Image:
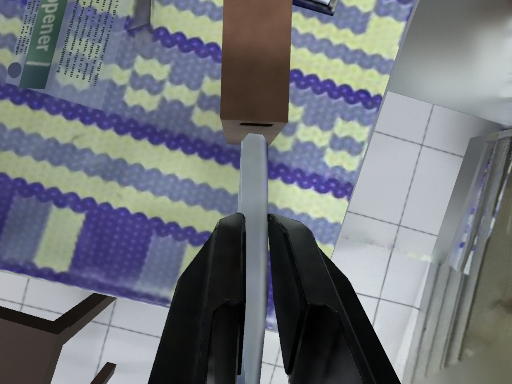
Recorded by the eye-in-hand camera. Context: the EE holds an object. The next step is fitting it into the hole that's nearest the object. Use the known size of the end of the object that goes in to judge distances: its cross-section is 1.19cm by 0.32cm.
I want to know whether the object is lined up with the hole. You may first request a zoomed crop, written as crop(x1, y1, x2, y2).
crop(150, 80, 320, 250)
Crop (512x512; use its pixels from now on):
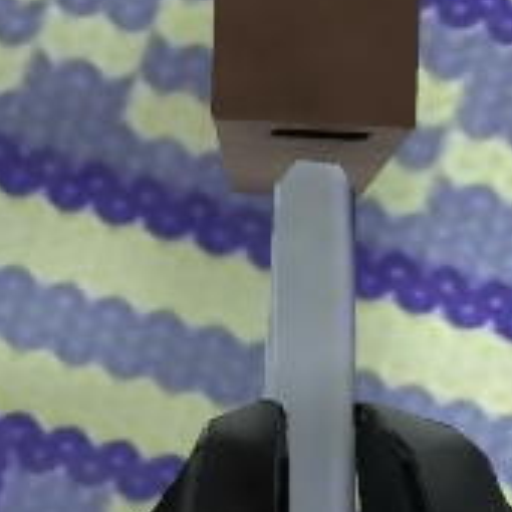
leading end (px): (316, 164)
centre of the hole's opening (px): (320, 134)
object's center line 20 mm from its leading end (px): (312, 310)
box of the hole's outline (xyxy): [269, 128, 373, 140]
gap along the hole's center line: 3.1 mm
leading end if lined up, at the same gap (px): (319, 158)
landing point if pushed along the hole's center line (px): (317, 140)
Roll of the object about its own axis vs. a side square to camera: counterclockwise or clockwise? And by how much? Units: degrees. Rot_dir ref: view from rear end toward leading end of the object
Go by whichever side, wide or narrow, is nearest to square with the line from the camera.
15.2 deg clockwise
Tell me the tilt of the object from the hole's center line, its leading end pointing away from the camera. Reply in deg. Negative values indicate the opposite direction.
6.7
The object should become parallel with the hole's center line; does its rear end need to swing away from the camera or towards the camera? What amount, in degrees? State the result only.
6.7 deg away
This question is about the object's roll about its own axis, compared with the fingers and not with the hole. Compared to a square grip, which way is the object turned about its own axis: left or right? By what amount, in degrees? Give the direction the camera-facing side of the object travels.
11.4 deg right
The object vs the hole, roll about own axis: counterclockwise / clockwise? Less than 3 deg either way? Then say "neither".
clockwise
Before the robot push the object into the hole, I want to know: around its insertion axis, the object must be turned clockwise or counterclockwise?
Counterclockwise
